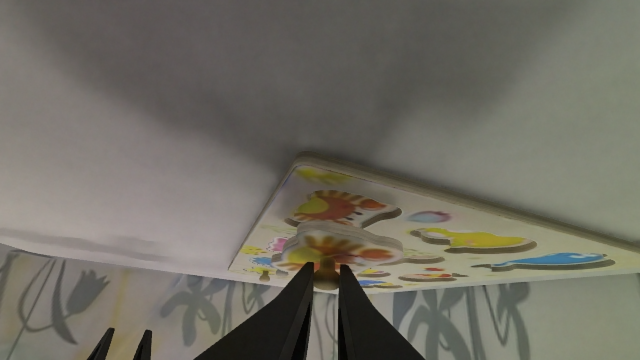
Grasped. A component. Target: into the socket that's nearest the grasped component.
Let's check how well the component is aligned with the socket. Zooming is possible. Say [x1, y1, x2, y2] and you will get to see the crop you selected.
[220, 90, 480, 350]
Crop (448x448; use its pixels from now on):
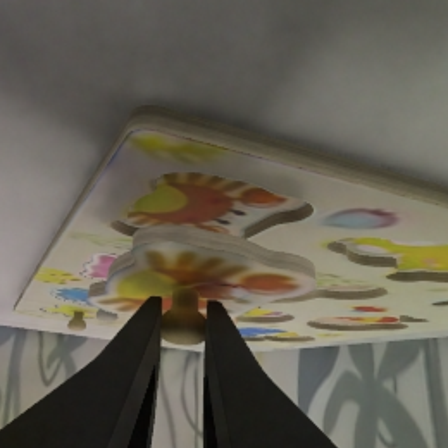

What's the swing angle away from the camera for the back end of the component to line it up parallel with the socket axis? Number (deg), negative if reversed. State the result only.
7.1

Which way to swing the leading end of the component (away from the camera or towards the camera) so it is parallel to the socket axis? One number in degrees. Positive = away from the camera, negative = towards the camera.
-7.1

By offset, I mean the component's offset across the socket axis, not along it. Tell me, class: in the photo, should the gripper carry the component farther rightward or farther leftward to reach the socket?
It should carry it farther rightward.

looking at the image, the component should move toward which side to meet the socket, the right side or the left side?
the right side

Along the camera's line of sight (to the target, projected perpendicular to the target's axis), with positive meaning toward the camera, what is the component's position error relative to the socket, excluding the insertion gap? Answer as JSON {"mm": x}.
{"mm": 9.9}

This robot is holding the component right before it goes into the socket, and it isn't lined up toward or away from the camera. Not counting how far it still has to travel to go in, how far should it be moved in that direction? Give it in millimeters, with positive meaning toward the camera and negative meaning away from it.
-9.9 mm

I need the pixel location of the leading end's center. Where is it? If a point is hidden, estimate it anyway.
[191, 280]

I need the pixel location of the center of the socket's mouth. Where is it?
[203, 220]

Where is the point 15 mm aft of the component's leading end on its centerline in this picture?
[187, 342]

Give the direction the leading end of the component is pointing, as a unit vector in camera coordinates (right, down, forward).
[0.09, -0.82, 0.56]

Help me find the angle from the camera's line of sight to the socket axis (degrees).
70.7°

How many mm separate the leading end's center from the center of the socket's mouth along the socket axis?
19.7 mm

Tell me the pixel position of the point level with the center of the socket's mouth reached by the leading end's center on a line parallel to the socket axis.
[197, 207]
